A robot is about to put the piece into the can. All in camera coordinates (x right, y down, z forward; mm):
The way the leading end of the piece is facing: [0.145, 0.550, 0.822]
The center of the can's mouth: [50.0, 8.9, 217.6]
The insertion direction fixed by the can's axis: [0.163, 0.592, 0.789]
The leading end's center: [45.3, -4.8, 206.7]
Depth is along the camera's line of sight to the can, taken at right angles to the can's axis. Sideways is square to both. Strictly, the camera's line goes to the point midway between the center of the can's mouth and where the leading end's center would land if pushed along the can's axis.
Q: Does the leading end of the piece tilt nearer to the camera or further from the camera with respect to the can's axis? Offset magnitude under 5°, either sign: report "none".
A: none
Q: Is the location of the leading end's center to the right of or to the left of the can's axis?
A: Left
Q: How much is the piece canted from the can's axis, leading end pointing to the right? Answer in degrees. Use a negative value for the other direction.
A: -1
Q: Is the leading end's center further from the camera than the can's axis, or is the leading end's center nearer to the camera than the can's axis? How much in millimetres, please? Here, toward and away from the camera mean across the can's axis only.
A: Further, 4.1 mm
